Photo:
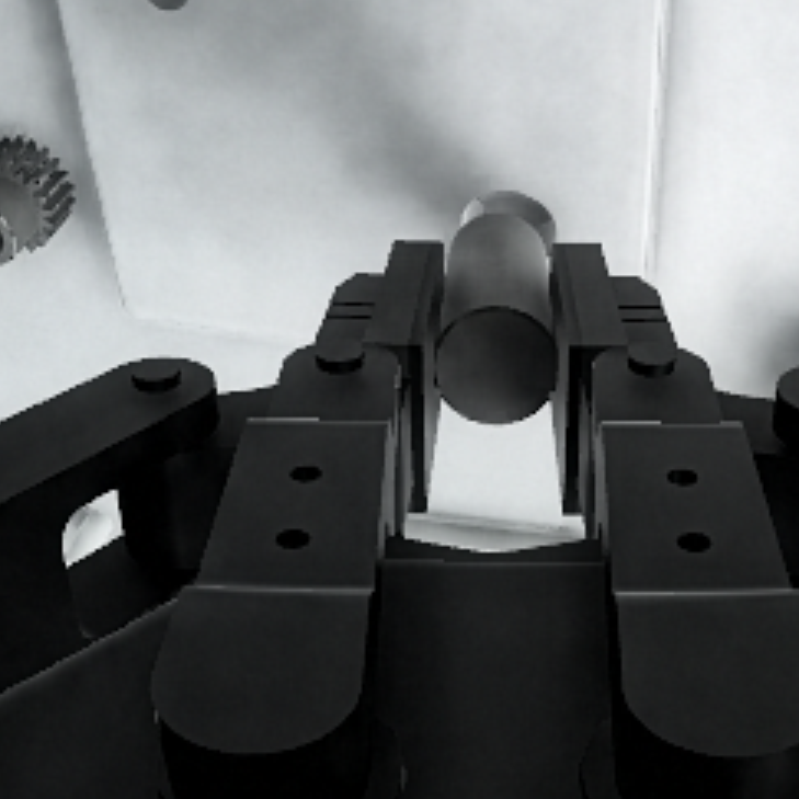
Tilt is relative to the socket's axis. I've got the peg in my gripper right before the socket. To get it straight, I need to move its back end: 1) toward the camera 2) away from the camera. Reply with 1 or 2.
2
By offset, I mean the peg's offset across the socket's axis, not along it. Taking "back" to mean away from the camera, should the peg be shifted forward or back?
back
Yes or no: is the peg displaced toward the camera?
Yes
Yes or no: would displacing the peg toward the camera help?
No
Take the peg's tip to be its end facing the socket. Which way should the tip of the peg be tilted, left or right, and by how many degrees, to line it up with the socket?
Right, 4 degrees
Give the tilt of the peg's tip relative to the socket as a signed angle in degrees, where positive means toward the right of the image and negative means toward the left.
-4°
